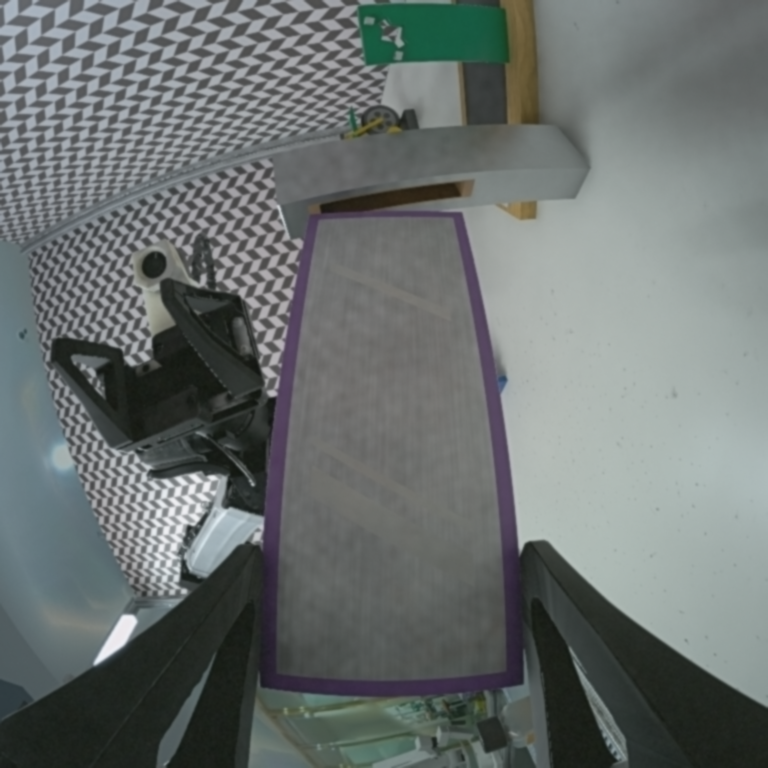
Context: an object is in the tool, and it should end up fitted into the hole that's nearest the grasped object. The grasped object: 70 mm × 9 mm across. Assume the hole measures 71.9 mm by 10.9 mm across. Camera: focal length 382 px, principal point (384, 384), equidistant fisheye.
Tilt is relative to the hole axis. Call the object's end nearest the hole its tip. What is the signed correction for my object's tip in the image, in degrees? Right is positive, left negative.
-10°
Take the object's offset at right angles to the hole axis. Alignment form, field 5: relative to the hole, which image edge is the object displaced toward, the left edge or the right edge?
Left edge
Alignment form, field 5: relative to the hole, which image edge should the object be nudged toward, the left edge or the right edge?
Right edge
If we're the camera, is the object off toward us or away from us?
toward us
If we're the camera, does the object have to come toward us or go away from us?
away from us
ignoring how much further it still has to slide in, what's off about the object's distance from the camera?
it's too close
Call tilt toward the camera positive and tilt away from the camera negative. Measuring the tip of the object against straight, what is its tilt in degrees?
-13°
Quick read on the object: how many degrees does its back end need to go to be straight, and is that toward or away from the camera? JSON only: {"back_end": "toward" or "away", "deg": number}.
{"back_end": "away", "deg": 13}
